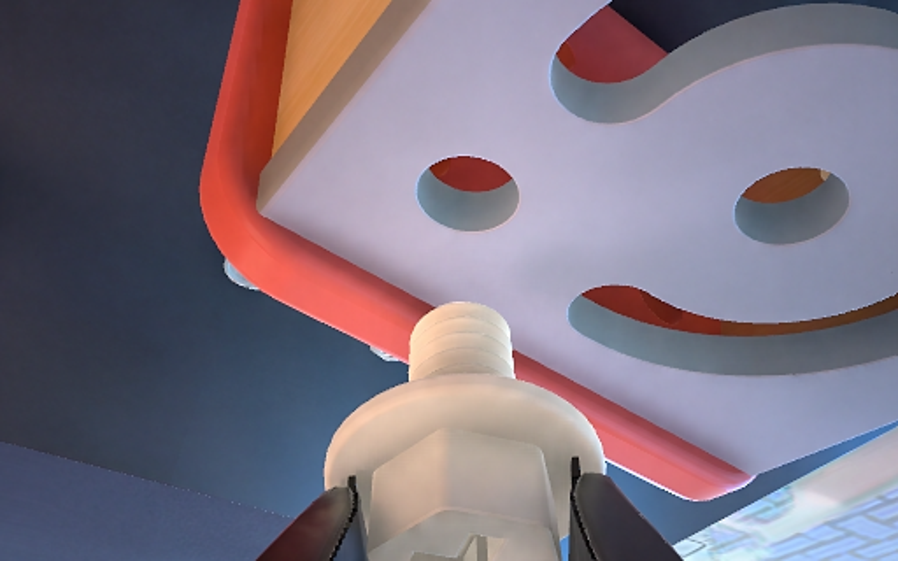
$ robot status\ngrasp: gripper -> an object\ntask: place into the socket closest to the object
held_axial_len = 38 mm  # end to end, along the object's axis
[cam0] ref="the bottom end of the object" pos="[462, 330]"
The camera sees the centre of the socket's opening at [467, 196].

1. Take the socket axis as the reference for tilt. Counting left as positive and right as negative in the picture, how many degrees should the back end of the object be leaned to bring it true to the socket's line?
5.2°
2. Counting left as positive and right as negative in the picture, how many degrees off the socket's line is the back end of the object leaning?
-5.2°
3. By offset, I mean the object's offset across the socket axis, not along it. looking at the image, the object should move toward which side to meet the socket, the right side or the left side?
the left side
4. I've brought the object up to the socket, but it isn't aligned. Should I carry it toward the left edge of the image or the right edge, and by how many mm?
The left edge, 1.4 mm
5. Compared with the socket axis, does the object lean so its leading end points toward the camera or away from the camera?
away
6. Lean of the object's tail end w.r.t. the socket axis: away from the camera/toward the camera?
toward
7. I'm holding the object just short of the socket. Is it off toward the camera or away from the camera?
It's off away from the camera.
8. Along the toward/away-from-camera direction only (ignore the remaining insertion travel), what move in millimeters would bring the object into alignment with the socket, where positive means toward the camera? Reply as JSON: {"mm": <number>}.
{"mm": 8.5}
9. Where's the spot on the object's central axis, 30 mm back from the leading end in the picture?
[469, 504]
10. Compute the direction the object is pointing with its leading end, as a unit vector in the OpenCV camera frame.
[-0.01, -0.62, 0.79]
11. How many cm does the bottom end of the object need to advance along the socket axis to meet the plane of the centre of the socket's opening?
1.87 cm
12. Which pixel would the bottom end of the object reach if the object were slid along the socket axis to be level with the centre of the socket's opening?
[472, 235]
